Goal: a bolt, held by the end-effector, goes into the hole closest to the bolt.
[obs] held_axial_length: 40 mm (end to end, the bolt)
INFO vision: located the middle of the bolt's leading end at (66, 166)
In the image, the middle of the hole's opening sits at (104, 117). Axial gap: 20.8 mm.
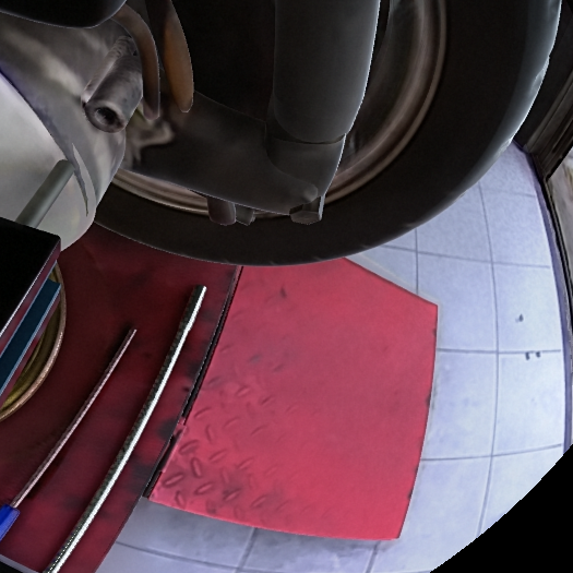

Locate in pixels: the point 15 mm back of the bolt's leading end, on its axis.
(44, 197)
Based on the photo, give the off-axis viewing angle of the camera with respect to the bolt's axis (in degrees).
47
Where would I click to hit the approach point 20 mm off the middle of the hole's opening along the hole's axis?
(76, 160)
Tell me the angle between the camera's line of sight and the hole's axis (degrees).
50
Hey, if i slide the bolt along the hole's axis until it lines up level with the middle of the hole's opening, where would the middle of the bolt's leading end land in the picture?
(95, 122)
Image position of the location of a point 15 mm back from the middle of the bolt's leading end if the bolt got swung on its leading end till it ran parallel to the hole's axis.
(41, 202)
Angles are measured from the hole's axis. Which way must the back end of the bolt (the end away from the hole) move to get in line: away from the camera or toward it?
Away from the camera
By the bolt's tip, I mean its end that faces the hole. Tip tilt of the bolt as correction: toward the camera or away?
As correction, the tip should be tilted 11° toward the camera.
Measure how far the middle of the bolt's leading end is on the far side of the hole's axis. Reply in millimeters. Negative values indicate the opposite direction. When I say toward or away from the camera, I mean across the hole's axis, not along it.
4.4
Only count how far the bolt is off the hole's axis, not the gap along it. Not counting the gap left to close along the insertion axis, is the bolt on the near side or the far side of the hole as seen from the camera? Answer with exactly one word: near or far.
far
